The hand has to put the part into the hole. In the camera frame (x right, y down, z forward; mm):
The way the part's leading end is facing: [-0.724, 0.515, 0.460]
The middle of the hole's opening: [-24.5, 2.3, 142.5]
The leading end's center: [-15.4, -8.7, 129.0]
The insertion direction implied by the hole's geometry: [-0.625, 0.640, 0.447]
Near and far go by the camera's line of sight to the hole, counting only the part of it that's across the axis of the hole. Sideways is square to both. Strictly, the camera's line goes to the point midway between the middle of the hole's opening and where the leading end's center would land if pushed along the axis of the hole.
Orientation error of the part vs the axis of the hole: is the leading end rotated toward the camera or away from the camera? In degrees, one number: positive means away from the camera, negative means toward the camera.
2.5

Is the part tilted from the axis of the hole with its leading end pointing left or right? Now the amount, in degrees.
Left, 8.8°

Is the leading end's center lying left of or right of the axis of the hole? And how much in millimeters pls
Left, 2 mm

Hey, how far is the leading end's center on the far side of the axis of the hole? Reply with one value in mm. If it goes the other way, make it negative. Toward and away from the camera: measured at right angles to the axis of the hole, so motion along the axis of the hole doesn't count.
-5
